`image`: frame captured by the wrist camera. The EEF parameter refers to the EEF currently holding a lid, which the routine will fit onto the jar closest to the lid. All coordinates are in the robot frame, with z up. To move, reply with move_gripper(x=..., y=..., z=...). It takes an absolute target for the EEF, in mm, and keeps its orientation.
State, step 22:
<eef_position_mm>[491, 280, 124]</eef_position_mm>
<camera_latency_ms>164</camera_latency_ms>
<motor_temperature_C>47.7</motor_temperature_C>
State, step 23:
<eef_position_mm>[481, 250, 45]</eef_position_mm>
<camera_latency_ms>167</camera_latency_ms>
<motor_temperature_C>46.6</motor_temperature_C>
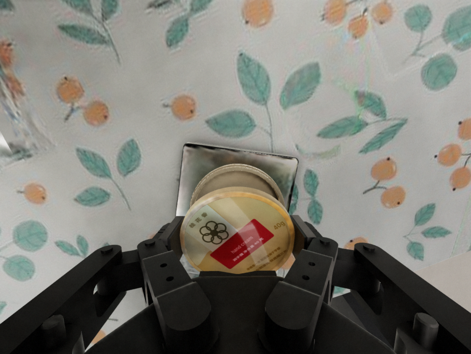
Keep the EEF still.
move_gripper(x=481, y=250, z=45)

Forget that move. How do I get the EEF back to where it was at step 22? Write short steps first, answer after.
Now at [481, 250, 45]
Move by [10, 30, 79]
x: 481 + 10 = 491
y: 250 + 30 = 280
z: 45 + 79 = 124
Answer: move_gripper(x=491, y=280, z=124)

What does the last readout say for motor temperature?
46.6 C
